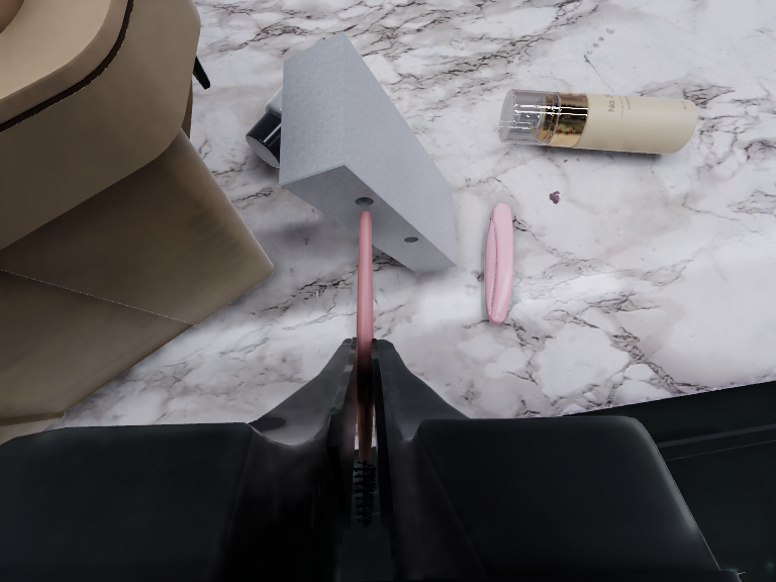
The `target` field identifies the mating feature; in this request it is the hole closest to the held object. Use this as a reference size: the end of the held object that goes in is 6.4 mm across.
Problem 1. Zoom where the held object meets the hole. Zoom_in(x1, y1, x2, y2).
zoom_in(280, 140, 410, 270)
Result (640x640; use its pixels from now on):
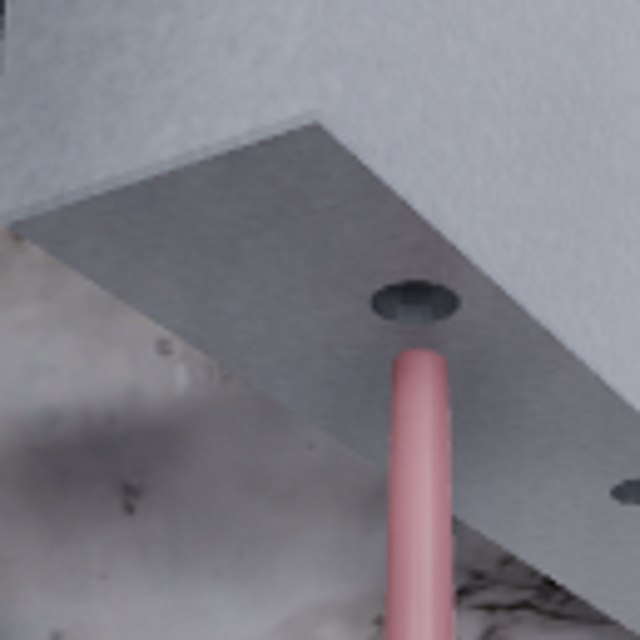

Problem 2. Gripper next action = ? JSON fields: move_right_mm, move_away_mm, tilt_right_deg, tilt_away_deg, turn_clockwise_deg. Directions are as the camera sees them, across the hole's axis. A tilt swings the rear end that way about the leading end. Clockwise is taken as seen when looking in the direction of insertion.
{"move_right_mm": -0.3, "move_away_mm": -6.3, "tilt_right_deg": 1, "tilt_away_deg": -4, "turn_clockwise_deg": 0}
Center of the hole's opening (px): [415, 303]
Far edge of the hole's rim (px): [415, 324]
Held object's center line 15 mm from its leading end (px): [419, 529]
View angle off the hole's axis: 63°
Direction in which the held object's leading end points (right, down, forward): [-0.01, -0.98, 0.18]
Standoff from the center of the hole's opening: 1.5 mm
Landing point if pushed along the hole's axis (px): [419, 338]
